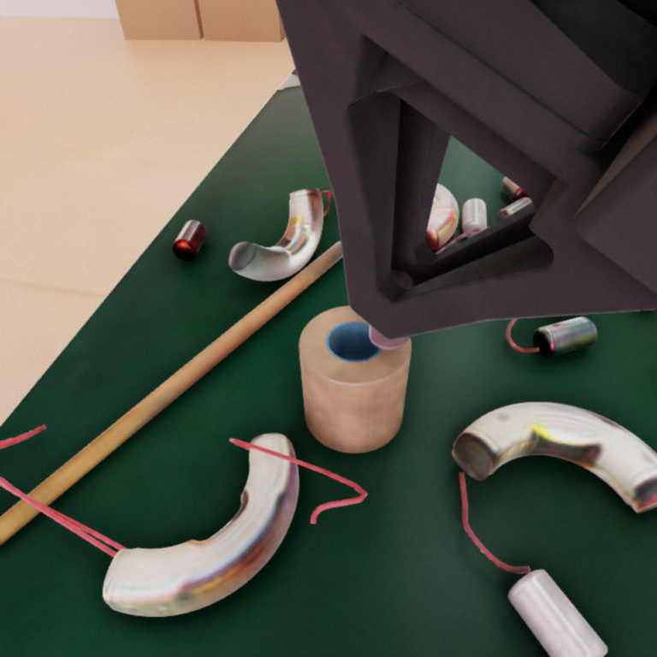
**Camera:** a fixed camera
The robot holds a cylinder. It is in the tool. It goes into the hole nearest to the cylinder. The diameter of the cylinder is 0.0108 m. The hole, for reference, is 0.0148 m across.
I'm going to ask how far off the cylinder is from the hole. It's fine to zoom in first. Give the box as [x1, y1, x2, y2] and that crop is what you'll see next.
[290, 270, 500, 480]
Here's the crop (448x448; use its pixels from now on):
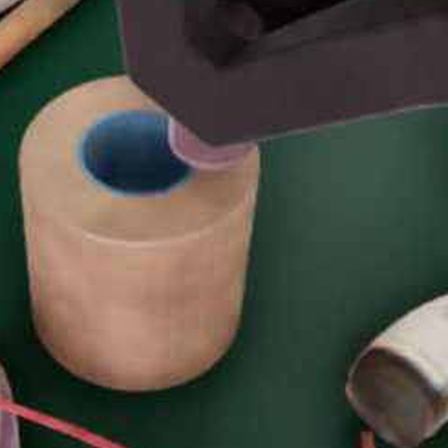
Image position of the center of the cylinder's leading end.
(211, 143)
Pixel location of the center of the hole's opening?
(138, 151)
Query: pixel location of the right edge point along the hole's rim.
(195, 154)
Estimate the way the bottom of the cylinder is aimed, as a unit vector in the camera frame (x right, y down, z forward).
[0.04, 0.74, 0.67]
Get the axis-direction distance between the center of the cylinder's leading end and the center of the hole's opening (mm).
4 mm
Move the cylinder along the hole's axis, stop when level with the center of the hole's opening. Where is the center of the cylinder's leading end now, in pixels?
(209, 168)
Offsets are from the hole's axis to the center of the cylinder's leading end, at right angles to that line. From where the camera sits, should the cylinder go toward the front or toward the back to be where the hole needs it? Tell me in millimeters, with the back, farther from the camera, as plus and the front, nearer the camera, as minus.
+2 mm
